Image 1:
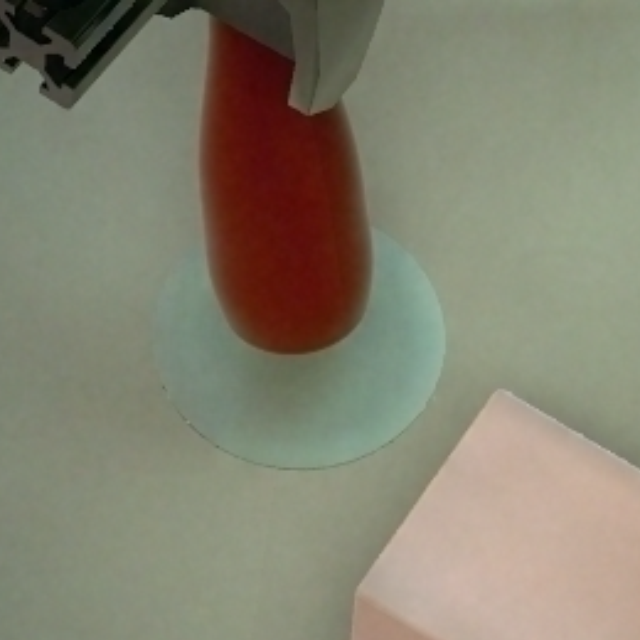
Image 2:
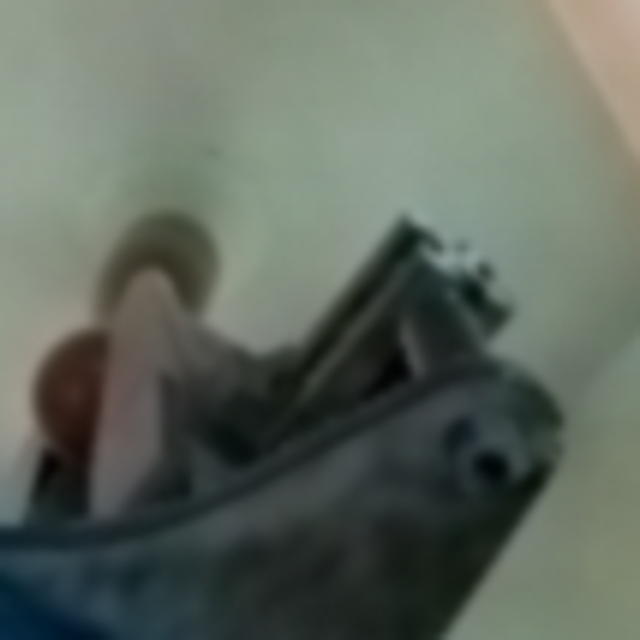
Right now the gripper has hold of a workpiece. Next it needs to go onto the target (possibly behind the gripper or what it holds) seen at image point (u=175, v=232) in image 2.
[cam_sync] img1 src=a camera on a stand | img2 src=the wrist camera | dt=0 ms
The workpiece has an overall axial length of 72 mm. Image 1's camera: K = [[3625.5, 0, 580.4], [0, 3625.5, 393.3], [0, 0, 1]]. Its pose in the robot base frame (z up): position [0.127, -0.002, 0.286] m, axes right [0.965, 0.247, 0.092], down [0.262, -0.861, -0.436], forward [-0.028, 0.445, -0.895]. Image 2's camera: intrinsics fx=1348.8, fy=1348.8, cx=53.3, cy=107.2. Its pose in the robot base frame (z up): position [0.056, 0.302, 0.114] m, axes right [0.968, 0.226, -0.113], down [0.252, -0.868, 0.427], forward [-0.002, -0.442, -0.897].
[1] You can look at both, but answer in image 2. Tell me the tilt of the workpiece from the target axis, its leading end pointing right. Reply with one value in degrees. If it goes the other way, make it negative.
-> 7

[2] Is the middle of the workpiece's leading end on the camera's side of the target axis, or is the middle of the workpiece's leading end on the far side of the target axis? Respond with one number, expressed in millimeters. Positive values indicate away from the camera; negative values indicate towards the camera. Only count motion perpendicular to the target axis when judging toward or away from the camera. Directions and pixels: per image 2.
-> -0.1

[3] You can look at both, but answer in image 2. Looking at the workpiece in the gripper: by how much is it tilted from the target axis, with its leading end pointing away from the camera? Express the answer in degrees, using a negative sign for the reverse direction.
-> 15

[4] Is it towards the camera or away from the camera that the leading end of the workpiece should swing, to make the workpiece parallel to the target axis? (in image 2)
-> towards
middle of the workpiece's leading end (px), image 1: [296, 302]
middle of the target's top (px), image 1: [299, 335]
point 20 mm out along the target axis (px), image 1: [303, 254]
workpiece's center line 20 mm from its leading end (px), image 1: [281, 181]
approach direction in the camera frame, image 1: [-0.09, 0.44, 0.90]
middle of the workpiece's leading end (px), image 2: [170, 256]
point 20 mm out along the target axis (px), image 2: [171, 295]
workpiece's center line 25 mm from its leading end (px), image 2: [146, 302]
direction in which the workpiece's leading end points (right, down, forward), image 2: [0.23, -0.18, 0.96]
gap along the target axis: 8.0 mm
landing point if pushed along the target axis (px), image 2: [171, 232]
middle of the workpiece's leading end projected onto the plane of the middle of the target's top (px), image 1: [294, 334]

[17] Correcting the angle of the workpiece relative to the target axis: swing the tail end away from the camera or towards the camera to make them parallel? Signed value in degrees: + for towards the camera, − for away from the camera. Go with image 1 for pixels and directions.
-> 15

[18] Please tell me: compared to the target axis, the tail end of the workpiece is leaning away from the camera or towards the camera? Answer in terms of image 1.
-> away

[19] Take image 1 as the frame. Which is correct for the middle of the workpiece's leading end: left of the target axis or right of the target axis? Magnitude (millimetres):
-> 0.6 mm left
